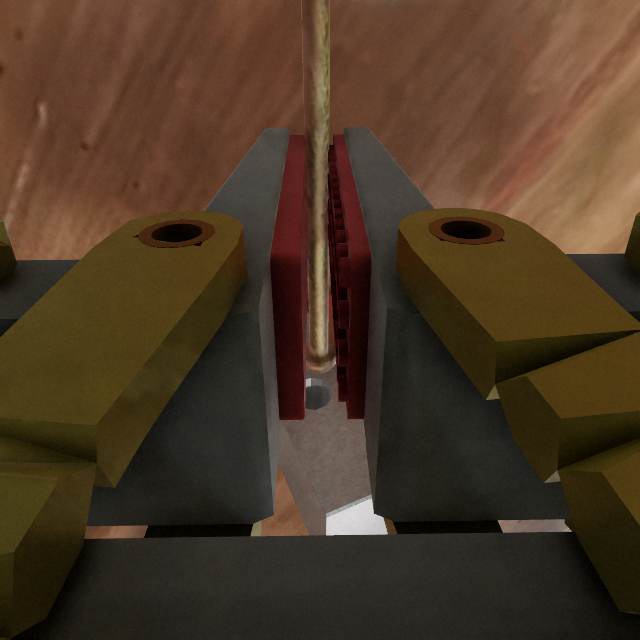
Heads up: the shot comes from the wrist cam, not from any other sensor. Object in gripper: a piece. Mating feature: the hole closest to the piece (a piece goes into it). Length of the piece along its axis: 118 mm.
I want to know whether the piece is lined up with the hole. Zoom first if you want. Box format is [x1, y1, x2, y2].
[210, 250, 410, 450]
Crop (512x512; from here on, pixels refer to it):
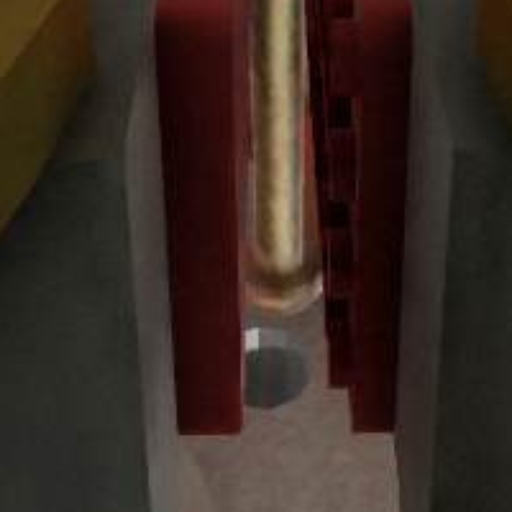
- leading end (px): (279, 288)
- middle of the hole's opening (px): (262, 367)
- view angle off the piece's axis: 44 degrees
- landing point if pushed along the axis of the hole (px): (279, 362)

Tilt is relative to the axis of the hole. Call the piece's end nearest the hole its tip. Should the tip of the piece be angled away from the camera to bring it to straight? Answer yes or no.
yes

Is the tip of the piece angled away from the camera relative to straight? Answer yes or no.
no

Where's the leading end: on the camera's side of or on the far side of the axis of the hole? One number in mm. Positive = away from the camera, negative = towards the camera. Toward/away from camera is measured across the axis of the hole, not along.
0.7

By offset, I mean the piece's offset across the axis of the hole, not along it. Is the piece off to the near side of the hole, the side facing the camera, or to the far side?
far

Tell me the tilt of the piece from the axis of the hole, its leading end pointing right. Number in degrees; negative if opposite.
1
